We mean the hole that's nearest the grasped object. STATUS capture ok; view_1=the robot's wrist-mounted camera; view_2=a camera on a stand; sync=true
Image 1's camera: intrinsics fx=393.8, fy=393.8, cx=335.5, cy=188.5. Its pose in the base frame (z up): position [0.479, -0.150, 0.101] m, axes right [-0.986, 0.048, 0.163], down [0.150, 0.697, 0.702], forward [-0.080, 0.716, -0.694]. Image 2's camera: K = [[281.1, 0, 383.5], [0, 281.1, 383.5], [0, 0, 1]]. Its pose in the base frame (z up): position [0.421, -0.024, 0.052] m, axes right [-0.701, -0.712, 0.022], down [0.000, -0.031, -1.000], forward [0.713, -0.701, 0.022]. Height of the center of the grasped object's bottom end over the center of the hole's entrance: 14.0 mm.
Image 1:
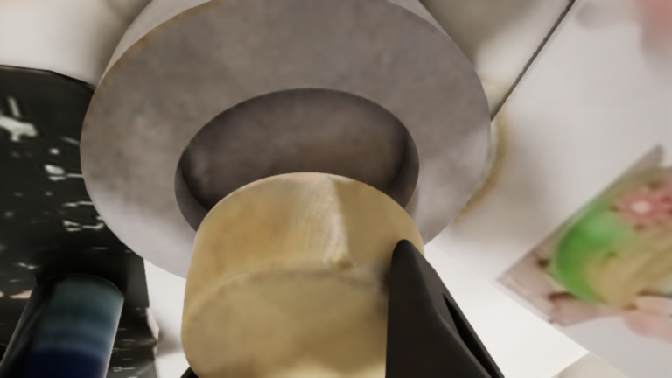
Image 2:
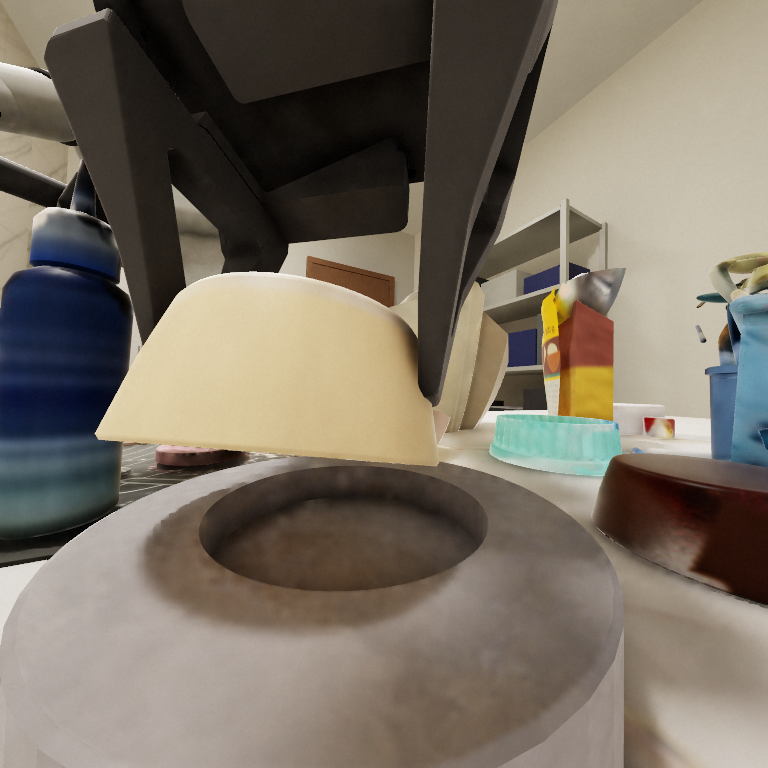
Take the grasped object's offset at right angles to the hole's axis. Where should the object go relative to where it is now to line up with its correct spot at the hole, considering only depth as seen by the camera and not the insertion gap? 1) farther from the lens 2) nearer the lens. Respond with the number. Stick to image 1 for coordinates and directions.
2
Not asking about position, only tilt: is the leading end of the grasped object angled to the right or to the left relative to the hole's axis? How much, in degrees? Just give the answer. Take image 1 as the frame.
Right, 8 degrees
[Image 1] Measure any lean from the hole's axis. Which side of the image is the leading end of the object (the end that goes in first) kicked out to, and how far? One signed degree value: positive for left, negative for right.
-8°
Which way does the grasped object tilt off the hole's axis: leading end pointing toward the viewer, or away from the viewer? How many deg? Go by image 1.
Away, 12 degrees
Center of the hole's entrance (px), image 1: (302, 192)
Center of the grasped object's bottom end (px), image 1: (309, 266)
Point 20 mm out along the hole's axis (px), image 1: (310, 249)
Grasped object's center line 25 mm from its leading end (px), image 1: (304, 343)
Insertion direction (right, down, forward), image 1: [-0.16, -0.70, 0.69]
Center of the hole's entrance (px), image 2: (350, 500)
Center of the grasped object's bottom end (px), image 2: (291, 455)
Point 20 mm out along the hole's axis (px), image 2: (352, 423)
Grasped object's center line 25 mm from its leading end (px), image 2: (308, 352)
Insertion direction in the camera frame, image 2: [-0.02, 1.00, -0.02]
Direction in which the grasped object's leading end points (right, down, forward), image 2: [-0.08, 0.96, -0.27]
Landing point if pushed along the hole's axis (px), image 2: (289, 517)
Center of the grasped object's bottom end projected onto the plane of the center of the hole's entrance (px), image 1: (304, 229)
